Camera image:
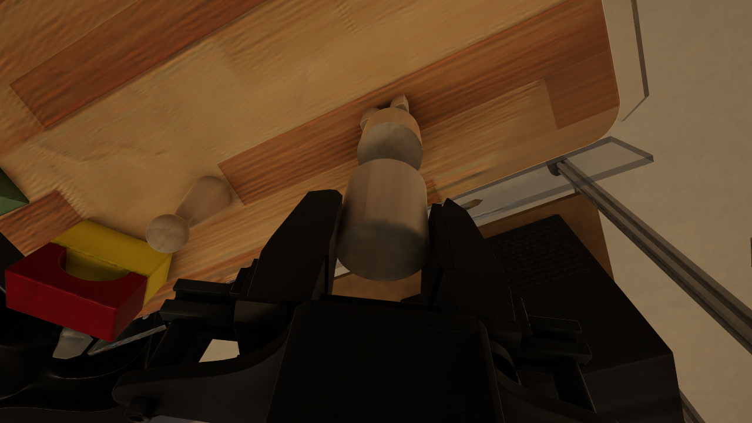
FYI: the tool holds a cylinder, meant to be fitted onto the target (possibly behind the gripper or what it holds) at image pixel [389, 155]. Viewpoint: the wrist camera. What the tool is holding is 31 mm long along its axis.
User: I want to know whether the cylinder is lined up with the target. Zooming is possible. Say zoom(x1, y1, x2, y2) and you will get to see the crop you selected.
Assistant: zoom(270, 80, 460, 270)
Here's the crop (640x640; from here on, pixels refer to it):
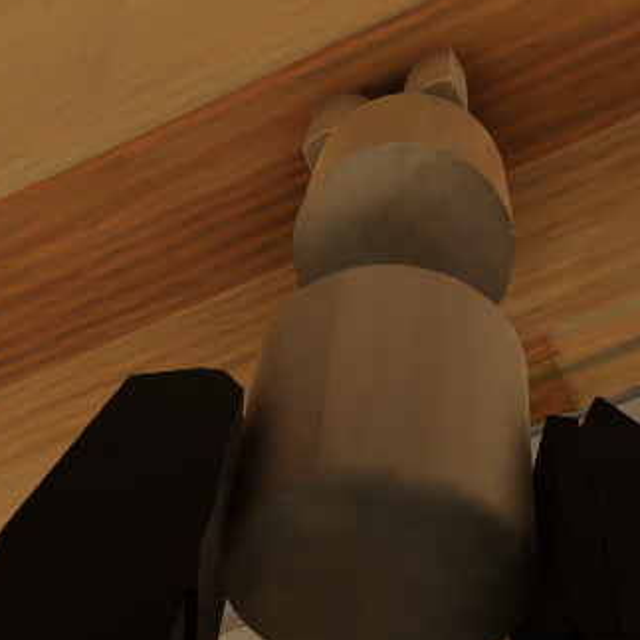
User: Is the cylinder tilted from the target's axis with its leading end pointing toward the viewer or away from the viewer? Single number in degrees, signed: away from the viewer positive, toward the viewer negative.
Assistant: -16
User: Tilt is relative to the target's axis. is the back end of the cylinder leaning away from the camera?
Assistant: yes
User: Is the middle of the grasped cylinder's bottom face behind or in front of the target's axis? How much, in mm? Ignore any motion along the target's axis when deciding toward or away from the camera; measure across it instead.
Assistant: 3.3 mm behind
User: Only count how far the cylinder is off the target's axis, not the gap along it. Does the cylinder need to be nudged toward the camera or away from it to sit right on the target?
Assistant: Toward it
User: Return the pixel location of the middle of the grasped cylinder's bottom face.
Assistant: (391, 370)
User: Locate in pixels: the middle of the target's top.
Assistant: (403, 252)
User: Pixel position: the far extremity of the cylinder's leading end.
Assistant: (381, 466)
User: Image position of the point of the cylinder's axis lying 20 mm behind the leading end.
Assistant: (381, 502)
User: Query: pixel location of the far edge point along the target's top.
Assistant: (393, 356)
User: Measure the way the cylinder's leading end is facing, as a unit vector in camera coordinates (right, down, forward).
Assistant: [0.07, -0.68, 0.73]
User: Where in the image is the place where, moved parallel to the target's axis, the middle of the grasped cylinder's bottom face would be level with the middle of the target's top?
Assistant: (400, 277)
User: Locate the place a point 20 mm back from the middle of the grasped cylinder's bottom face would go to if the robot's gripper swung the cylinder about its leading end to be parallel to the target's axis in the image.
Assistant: (383, 455)
